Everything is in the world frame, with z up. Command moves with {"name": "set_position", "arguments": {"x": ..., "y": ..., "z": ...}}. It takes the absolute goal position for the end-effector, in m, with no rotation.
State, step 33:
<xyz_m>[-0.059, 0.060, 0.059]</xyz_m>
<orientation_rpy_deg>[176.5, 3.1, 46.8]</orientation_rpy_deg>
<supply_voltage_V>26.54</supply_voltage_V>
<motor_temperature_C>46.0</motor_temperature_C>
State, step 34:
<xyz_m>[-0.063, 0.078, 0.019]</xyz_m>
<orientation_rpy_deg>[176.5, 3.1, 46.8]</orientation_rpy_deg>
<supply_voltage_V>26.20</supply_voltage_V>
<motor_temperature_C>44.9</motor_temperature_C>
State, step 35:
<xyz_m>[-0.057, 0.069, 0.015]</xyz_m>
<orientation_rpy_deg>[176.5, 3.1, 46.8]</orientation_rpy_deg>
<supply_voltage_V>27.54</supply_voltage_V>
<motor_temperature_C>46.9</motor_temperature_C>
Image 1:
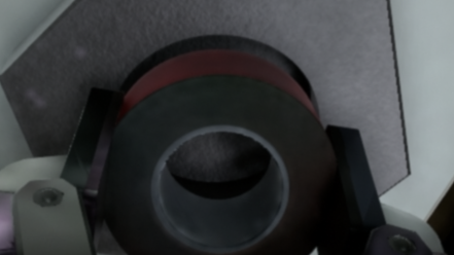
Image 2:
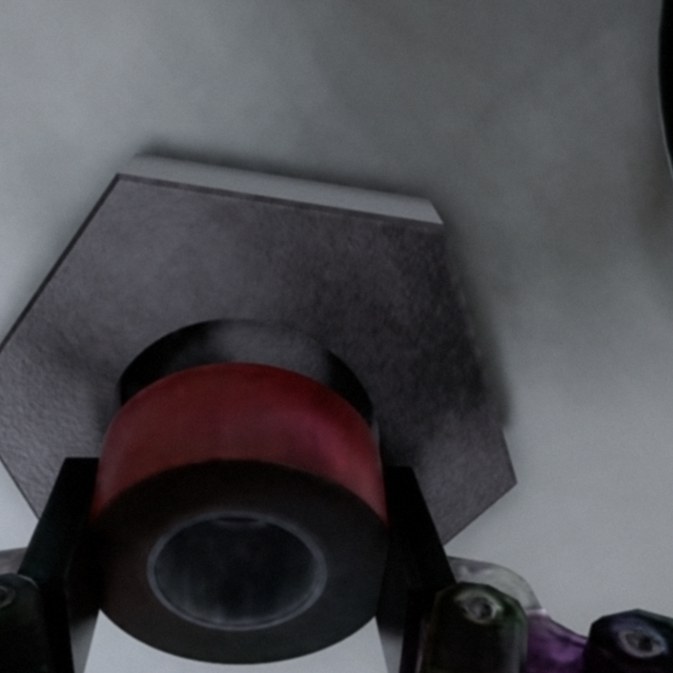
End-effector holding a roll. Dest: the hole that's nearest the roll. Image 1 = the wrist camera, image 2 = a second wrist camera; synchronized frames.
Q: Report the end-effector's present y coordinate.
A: 0.069

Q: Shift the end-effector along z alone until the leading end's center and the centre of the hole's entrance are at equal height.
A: {"name": "set_position", "arguments": {"x": -0.057, "y": 0.069, "z": 0.005}}
